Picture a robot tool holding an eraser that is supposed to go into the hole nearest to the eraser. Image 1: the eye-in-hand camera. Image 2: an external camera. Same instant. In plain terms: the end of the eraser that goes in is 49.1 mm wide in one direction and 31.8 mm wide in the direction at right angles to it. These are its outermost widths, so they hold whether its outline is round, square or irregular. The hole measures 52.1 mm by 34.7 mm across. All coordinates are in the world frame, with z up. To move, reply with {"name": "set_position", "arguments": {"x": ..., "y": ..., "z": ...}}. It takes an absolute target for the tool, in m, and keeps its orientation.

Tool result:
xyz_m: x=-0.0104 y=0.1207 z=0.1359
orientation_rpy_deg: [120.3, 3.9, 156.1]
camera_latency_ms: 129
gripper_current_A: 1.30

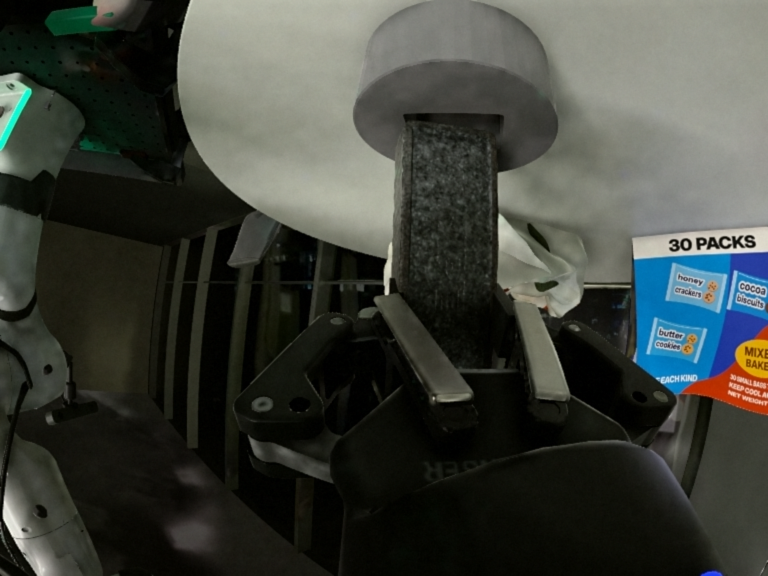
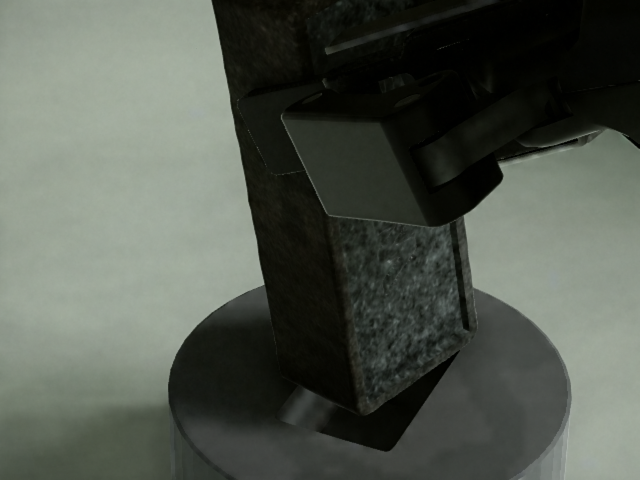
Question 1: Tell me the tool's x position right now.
-0.0104
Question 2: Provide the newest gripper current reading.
1.30 A
